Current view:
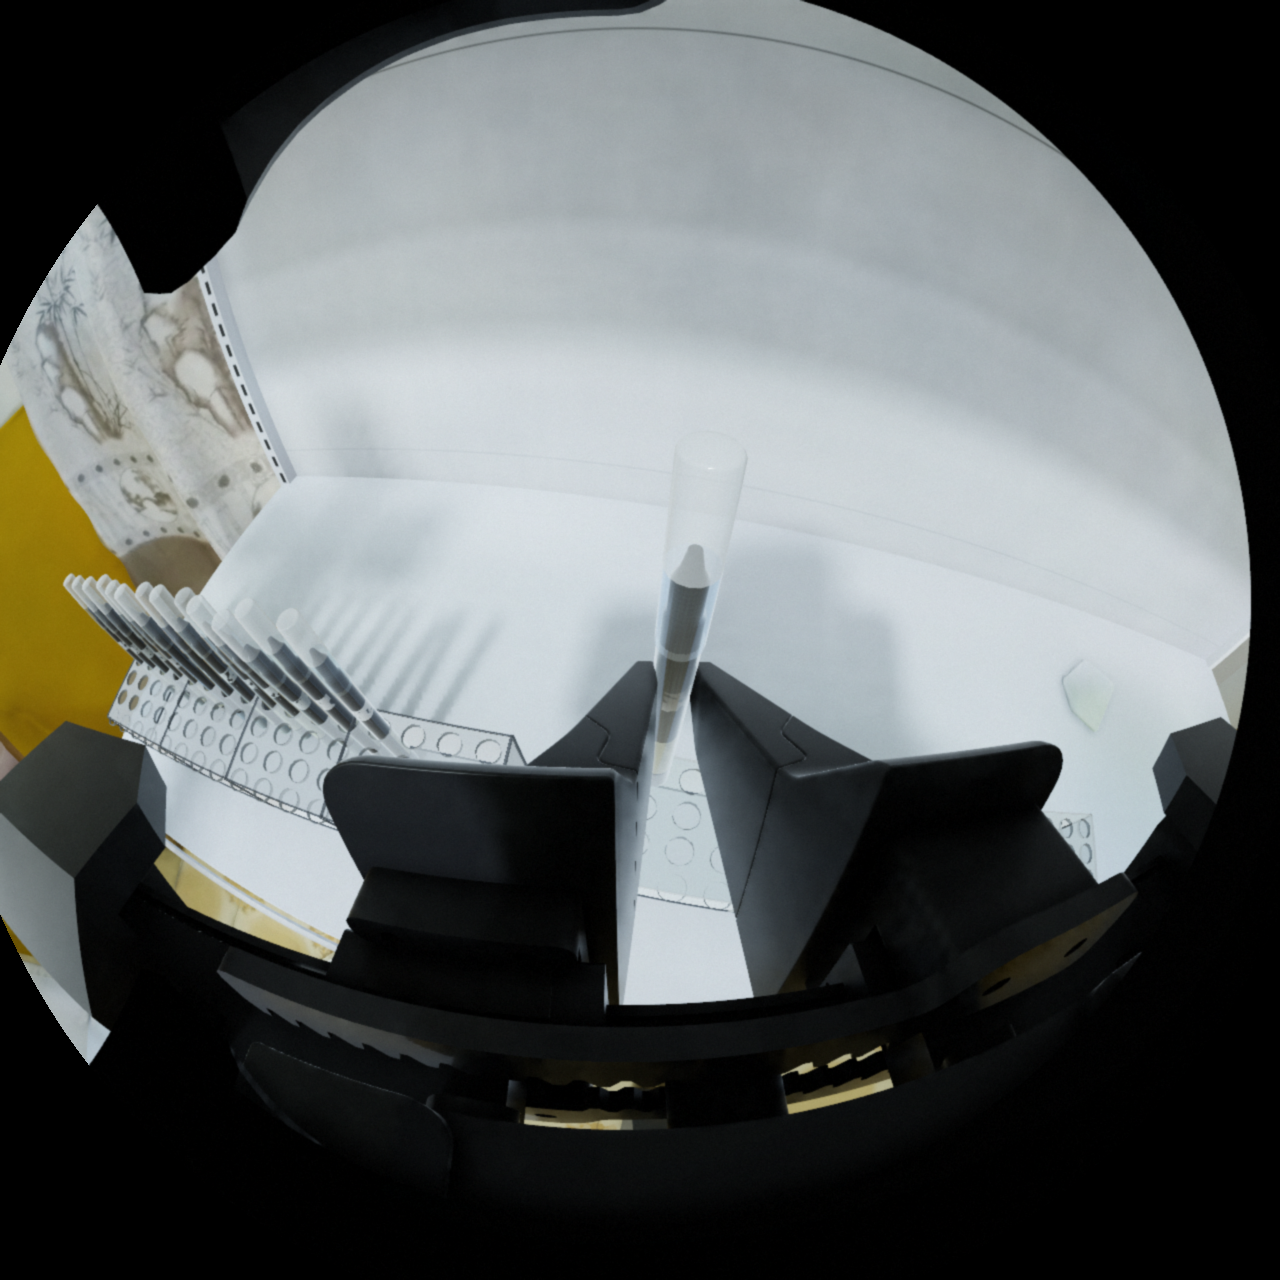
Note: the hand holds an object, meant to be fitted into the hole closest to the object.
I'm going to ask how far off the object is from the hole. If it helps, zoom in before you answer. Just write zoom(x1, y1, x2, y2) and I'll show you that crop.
zoom(600, 720, 720, 840)
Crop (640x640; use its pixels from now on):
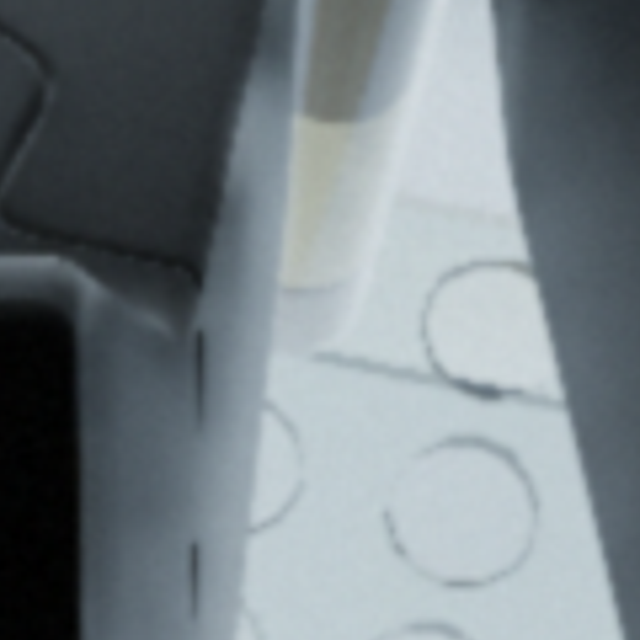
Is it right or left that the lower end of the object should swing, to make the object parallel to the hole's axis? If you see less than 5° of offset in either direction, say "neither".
neither
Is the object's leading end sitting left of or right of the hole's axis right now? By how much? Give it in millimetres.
Right, 2.2 mm
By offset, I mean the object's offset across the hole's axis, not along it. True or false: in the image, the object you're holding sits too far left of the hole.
False
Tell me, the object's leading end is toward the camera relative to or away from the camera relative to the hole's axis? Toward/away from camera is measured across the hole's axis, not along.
Away
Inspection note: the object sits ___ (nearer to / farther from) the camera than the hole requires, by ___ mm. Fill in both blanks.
Farther from, 4.8 mm
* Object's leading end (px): x=294, y=290
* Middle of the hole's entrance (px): x=227, y=461
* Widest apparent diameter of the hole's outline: 150 px
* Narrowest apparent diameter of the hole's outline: 142 px
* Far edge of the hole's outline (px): x=241, y=390
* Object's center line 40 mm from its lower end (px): x=338, y=58
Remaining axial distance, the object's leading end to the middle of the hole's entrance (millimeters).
Unclear when looking along the axis: about 27 to 48 mm. A side view would help.
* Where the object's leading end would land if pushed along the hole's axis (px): x=267, y=409
